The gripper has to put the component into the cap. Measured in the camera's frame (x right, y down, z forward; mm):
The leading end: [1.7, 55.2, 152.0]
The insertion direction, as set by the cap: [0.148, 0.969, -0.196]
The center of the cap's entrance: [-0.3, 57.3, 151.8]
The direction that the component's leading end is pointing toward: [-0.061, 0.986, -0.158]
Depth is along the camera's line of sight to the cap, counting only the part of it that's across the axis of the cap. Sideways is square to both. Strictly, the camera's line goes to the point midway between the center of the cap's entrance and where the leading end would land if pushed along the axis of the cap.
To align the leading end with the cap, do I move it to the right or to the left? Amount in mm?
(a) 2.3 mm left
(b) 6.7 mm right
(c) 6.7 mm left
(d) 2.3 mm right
a

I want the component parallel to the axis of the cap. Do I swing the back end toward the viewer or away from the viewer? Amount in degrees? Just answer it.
away, 3 degrees

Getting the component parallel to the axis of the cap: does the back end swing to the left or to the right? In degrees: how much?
left, 12 degrees

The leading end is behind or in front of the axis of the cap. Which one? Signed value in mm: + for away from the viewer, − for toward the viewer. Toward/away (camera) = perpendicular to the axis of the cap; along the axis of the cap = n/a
-0.3
